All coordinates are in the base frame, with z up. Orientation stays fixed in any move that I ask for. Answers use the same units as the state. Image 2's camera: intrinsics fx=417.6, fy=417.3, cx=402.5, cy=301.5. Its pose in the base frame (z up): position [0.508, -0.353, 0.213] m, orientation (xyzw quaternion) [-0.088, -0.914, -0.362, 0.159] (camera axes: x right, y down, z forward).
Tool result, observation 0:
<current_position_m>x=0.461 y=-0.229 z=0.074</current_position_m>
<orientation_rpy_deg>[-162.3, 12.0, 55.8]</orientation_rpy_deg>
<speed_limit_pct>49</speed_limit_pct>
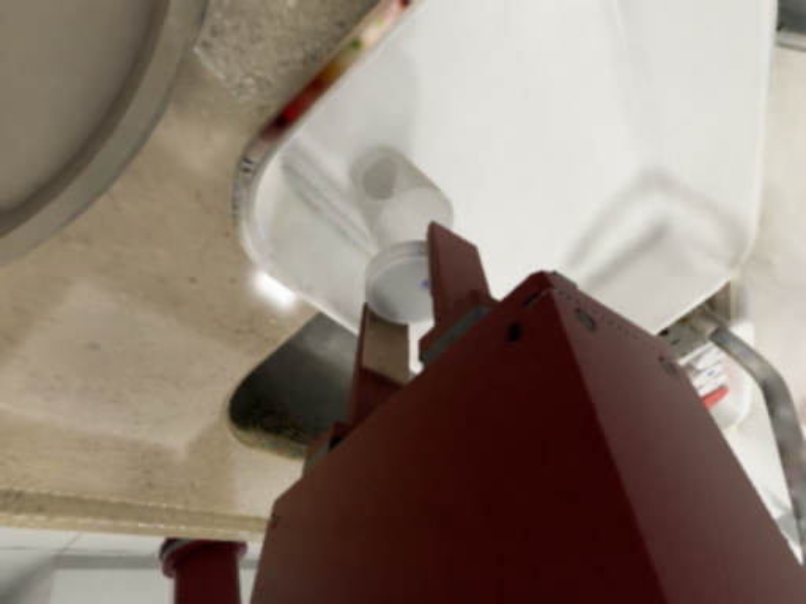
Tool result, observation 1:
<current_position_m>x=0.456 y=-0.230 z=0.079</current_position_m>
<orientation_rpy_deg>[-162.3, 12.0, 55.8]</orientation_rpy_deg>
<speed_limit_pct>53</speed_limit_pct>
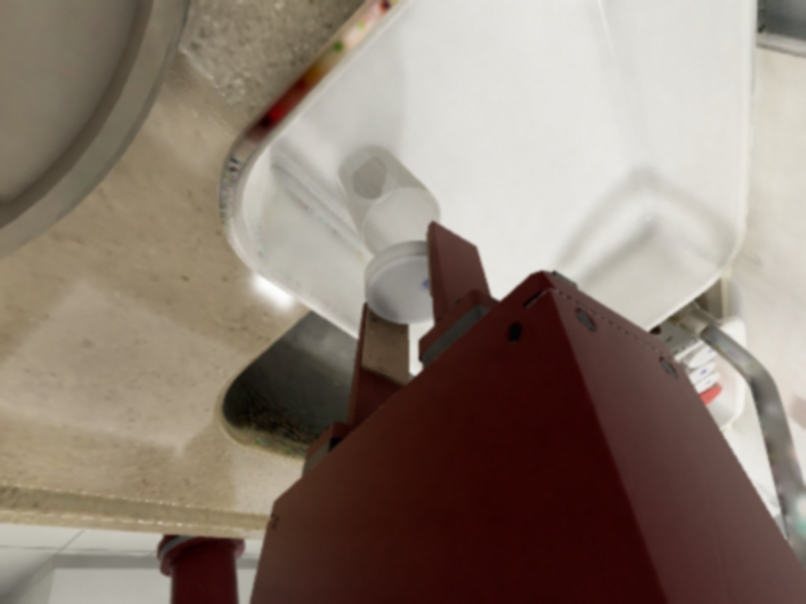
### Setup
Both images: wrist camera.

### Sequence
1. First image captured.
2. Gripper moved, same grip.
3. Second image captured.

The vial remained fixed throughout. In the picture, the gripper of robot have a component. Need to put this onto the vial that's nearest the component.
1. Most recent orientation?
[-162.3, 12.0, 55.8]

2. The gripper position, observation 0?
x=0.461 y=-0.229 z=0.074
